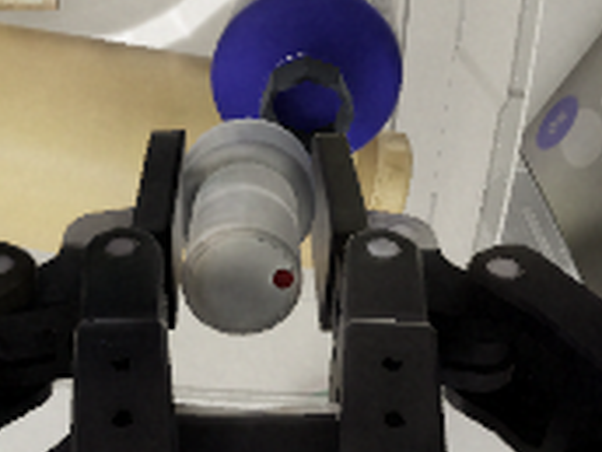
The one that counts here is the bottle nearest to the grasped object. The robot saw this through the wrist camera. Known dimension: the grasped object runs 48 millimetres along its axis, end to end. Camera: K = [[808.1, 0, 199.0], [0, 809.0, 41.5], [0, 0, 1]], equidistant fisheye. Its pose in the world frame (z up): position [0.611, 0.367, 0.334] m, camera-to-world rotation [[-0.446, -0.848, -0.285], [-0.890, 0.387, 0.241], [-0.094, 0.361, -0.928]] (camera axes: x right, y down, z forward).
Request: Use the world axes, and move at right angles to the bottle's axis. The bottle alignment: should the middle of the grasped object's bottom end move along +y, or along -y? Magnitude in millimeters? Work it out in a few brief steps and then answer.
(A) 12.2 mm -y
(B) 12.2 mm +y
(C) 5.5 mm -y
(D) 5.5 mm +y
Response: Move right ≈ 13.3 mm, along [-0.42, -0.91, 0.00]
Move to the far side ≈ -0.2 mm, along [-0.91, 0.42, 0.00]
y: 13.3 × -0.91 + -0.2 × 0.42 = -12.2 mm
Answer: A
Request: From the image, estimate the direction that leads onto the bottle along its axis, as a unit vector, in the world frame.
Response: [0.00, 0.00, -1.00]
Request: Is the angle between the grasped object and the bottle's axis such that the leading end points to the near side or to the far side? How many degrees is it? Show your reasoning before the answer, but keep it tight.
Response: Leading end at [246, 182]
30 mm back along its center line: [250, 239]
If it were straight, that would be at [239, 270]
The difference has a component of 28.8 px to the near side
At about 4.59 px/mm, that's 28.8 / 4.59 = 6.3 mm
Its rear end leans asin(6.3 / 30) = 12° that way, so its leading end points to the far side
Answer: far side, 12°
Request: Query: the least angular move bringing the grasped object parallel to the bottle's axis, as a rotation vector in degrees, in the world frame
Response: [-8, -9, 0]
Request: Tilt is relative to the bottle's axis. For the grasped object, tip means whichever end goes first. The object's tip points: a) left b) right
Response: a
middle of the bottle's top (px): [307, 118]
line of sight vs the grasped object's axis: 19°
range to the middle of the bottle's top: 19.4 cm
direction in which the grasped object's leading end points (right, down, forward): [0.04, -0.16, 0.99]
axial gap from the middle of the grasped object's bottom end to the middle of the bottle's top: 29.5 mm
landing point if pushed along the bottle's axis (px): [251, 119]
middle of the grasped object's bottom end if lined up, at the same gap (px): [310, 182]
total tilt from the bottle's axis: 13°
